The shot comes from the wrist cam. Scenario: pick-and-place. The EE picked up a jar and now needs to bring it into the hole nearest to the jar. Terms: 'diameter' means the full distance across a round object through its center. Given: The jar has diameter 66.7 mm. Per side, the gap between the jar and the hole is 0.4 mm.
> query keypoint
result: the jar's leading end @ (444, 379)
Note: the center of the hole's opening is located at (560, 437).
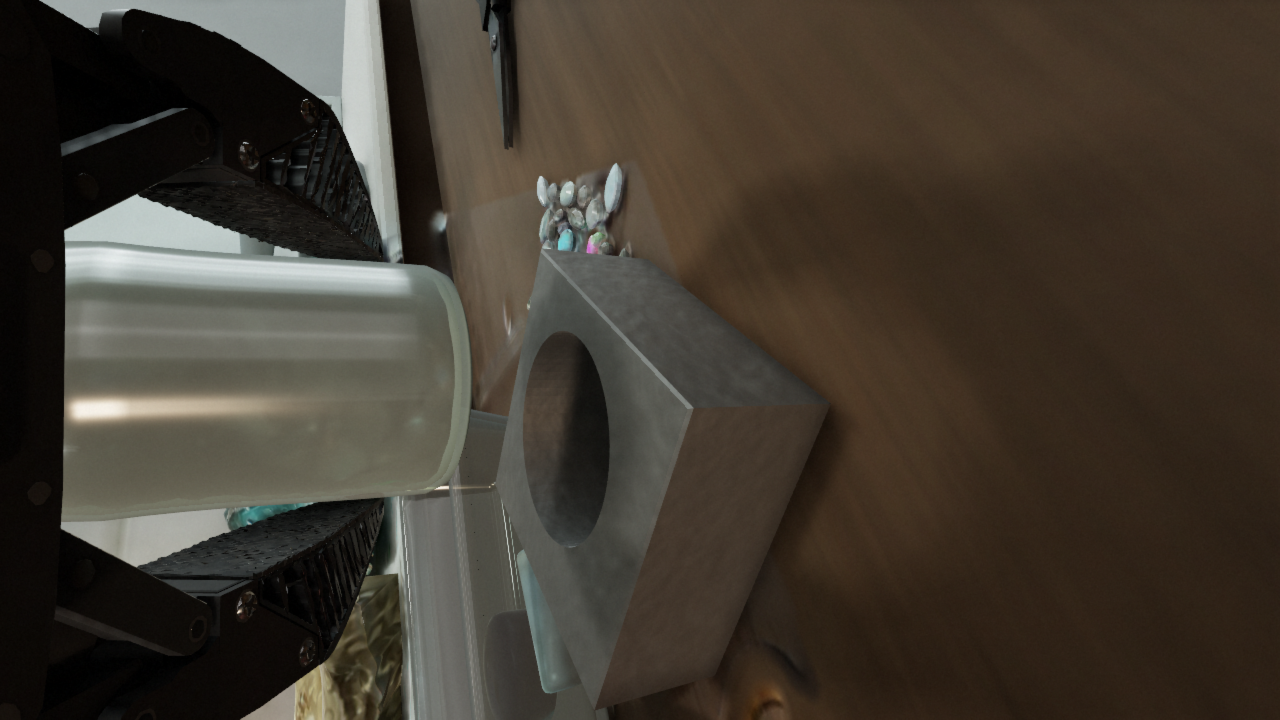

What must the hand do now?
Shift the jar 19.0 mm down in the image and 7.0 mm toward the camera. Then push it straight in.

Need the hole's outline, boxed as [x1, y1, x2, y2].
[522, 330, 609, 547]

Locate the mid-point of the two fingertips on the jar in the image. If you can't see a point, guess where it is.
(379, 379)

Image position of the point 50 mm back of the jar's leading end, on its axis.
(251, 379)

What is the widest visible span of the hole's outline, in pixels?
217 px

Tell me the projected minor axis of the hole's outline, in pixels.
86 px

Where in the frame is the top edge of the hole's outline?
(558, 331)

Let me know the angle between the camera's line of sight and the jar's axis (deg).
75 degrees

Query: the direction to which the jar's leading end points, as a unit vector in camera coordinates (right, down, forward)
[0.85, 0.01, 0.53]

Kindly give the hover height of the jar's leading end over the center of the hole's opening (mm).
34.0 mm

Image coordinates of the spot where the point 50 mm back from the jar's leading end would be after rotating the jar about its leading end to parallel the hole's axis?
(251, 380)

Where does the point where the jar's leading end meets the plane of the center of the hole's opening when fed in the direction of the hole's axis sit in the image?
(550, 378)
